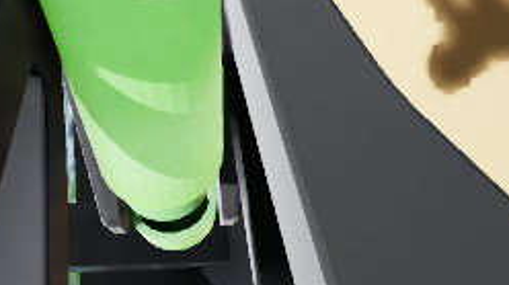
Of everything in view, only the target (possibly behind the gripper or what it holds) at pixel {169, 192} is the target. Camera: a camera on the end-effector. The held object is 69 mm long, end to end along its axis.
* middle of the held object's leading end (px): [164, 178]
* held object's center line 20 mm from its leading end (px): [154, 121]
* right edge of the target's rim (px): [210, 192]
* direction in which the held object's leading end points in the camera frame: [0.09, 0.44, 0.89]

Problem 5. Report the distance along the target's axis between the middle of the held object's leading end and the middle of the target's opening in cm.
Hard to tell when looking along the axis: roughly 1.6 to 3.2 cm. A look from the side would settle it.
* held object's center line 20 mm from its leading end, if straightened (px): [157, 153]
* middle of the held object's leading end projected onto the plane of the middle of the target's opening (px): [171, 201]
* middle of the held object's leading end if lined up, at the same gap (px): [162, 168]

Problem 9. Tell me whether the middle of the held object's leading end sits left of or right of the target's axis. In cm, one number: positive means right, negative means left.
0.0

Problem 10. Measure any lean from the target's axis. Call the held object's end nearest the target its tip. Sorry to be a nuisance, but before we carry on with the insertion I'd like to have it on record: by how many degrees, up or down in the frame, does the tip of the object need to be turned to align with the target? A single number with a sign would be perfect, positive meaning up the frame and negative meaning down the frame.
+14°

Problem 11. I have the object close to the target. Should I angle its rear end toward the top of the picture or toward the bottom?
Bottom

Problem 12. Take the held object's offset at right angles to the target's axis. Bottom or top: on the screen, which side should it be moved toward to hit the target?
top

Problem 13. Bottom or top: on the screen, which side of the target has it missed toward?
bottom
